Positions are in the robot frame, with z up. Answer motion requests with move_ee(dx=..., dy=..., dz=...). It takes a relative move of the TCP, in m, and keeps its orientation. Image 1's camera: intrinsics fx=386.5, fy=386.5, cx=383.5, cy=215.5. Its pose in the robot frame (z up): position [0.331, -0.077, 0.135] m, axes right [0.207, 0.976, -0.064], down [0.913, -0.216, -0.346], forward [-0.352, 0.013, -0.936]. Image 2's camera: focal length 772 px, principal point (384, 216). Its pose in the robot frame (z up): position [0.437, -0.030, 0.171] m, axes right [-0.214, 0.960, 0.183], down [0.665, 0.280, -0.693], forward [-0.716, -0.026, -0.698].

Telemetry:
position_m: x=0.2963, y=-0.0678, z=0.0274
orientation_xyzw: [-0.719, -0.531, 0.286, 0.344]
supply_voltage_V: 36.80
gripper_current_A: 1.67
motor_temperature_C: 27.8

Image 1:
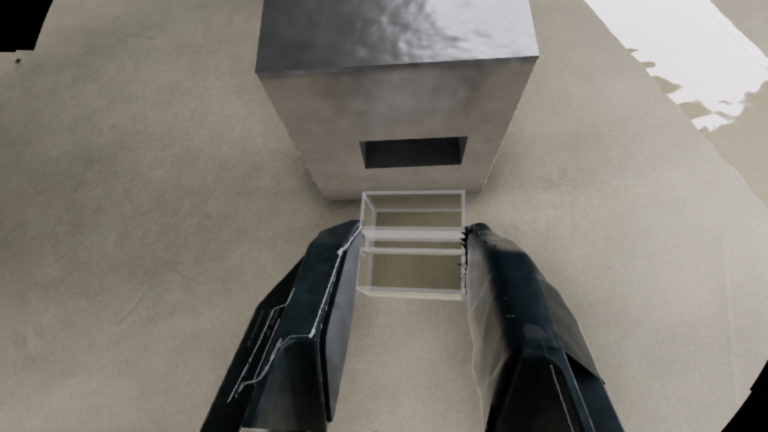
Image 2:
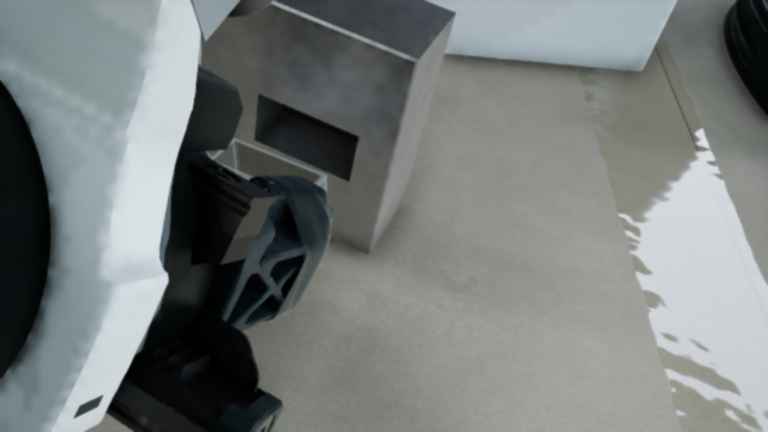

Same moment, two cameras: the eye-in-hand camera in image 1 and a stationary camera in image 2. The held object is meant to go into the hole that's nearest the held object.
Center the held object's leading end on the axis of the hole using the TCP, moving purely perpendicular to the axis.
move_ee(dx=-0.0001, dy=-0.0003, dz=0.0045)
